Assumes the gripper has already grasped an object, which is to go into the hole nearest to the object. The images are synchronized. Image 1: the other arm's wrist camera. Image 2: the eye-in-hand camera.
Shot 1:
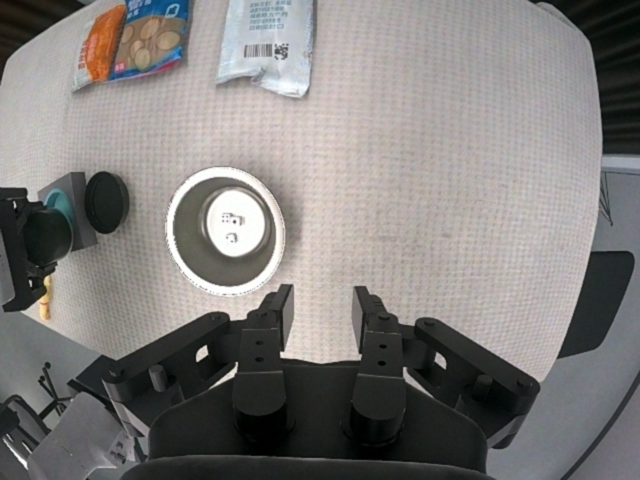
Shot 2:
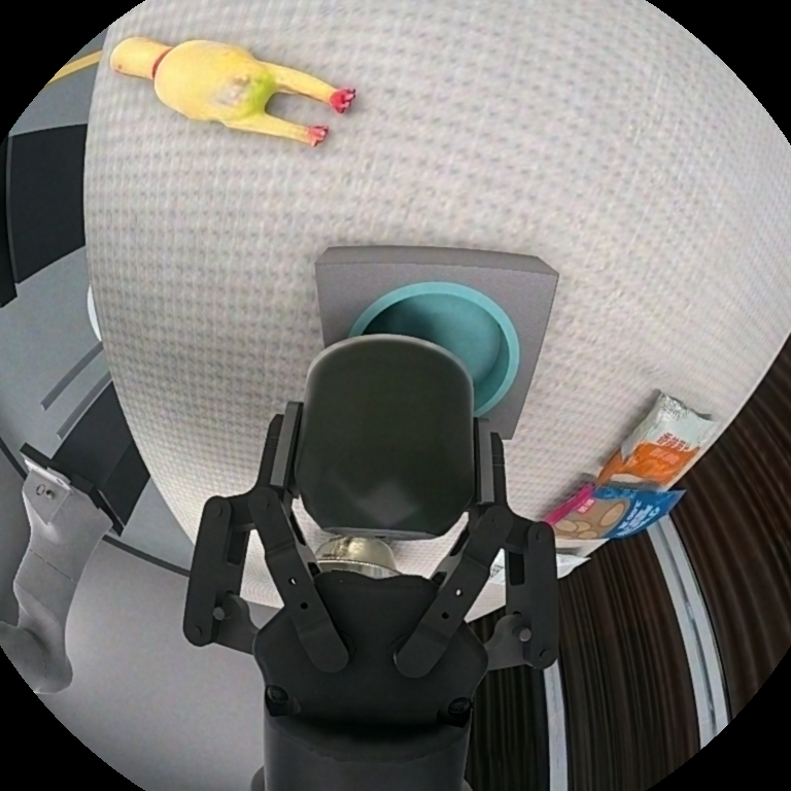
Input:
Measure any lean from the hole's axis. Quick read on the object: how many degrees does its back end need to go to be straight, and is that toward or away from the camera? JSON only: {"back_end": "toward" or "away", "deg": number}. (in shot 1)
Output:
{"back_end": "away", "deg": 20}
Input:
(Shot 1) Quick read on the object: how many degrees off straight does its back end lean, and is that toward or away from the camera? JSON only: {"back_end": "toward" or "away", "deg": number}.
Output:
{"back_end": "toward", "deg": 20}
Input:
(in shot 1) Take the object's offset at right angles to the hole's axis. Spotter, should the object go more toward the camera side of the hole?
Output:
No
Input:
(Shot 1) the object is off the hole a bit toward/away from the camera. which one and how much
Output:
toward, 3.8 mm
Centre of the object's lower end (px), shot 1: [53, 234]
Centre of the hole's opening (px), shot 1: [57, 218]
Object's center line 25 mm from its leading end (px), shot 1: [44, 237]
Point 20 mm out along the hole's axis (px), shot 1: [47, 221]
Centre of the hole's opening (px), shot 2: [432, 367]
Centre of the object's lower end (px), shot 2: [389, 388]
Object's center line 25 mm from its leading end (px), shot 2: [386, 439]
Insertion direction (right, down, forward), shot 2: [0.02, -0.64, 0.77]
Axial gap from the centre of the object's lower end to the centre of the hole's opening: 14.7 mm
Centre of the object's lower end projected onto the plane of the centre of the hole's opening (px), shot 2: [390, 370]
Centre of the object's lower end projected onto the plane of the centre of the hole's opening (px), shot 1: [61, 232]
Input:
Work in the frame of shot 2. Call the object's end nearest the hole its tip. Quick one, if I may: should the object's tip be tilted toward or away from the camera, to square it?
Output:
Away
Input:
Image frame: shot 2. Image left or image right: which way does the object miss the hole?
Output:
Image left
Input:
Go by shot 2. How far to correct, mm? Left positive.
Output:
-21.1 mm
